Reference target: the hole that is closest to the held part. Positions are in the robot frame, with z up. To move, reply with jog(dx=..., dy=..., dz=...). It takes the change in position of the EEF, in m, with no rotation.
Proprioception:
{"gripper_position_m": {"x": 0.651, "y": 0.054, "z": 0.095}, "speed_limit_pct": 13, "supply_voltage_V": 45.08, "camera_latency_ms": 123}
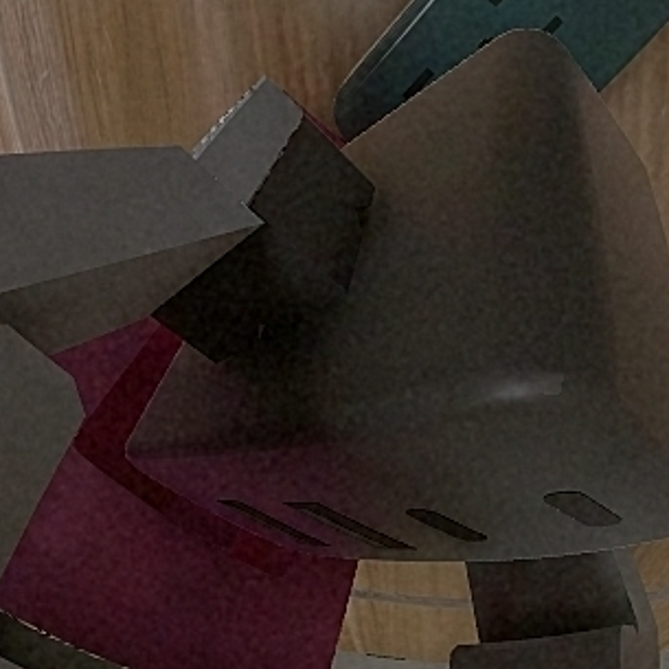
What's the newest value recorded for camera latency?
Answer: 123 ms
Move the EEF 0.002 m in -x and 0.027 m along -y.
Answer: jog(dx=-0.002, dy=-0.027, dz=0.000)
